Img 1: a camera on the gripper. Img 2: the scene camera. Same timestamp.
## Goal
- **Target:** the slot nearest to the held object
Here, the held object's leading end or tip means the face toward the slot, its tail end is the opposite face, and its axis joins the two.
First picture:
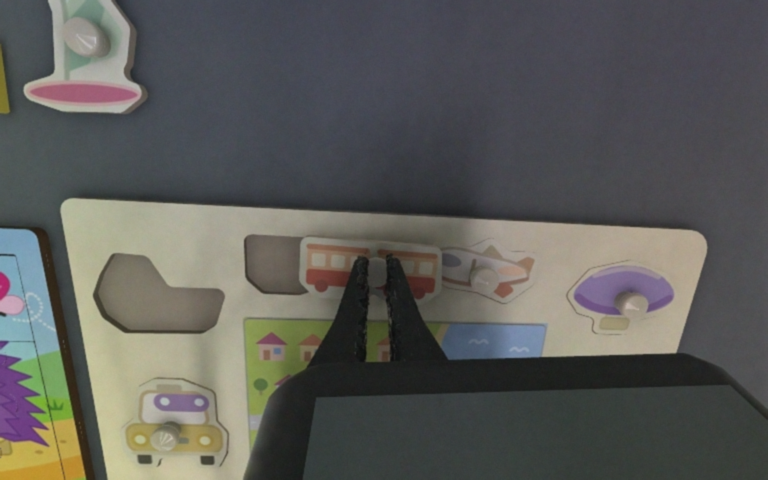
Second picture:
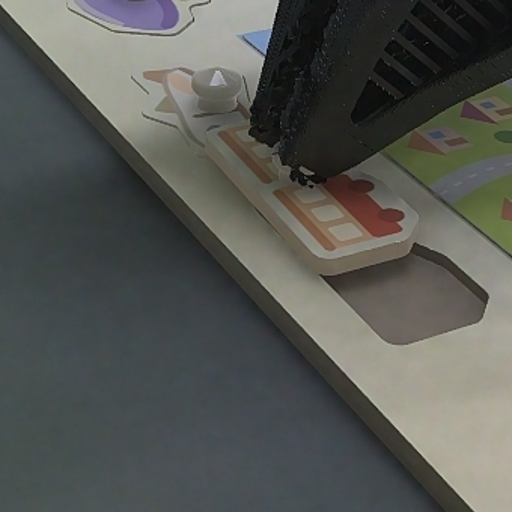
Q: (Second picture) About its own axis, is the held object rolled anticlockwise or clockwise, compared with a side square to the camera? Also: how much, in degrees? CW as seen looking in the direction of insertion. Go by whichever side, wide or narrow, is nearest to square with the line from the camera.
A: 27° anticlockwise

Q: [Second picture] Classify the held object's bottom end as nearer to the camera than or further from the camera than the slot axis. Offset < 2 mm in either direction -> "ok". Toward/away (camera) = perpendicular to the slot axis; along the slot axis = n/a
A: further

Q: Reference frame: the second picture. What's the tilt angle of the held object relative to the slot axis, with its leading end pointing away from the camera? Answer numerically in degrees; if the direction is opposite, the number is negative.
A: 1

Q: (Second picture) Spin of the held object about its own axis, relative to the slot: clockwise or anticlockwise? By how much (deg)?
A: 1° clockwise
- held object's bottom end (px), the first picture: (372, 269)
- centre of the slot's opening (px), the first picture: (316, 267)
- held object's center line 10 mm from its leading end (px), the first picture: (372, 277)
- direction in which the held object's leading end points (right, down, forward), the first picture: [-0.05, -0.22, 0.97]
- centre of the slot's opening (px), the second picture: (371, 253)
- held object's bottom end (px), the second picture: (310, 193)
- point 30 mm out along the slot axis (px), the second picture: (379, 125)
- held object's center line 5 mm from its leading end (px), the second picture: (311, 173)
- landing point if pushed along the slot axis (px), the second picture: (310, 200)
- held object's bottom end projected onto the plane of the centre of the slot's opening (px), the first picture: (372, 268)

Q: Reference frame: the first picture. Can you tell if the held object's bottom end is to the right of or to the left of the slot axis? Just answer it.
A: right

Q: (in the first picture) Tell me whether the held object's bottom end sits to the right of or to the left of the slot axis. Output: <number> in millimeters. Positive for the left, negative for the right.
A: -24

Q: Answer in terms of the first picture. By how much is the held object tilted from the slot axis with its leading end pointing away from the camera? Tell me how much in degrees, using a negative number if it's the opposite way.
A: 1
